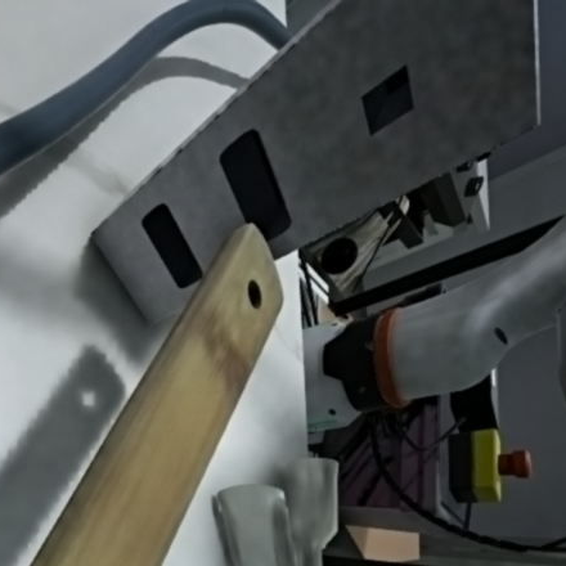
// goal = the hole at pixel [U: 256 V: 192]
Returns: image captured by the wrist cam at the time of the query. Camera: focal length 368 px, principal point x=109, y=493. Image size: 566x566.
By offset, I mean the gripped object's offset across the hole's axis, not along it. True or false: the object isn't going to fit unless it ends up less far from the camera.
True
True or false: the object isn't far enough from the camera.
False
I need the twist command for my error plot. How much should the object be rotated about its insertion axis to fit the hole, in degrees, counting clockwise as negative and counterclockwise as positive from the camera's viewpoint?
2°
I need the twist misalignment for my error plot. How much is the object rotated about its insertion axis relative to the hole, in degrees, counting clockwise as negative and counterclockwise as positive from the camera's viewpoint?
-2°
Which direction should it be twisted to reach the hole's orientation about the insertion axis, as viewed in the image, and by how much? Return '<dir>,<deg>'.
counterclockwise,2
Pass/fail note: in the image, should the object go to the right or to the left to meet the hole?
To the left
